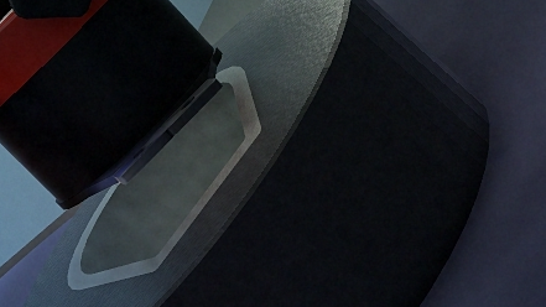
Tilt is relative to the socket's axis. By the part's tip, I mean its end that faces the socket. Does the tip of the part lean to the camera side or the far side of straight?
It leans to the camera side, by 3°.
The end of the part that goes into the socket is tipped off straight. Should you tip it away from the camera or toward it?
away
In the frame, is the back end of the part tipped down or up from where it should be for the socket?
up
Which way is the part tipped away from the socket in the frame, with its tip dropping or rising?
dropping
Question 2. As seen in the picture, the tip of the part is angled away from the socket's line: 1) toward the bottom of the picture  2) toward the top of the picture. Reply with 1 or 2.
1
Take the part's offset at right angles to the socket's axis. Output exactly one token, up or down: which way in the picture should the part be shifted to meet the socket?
down
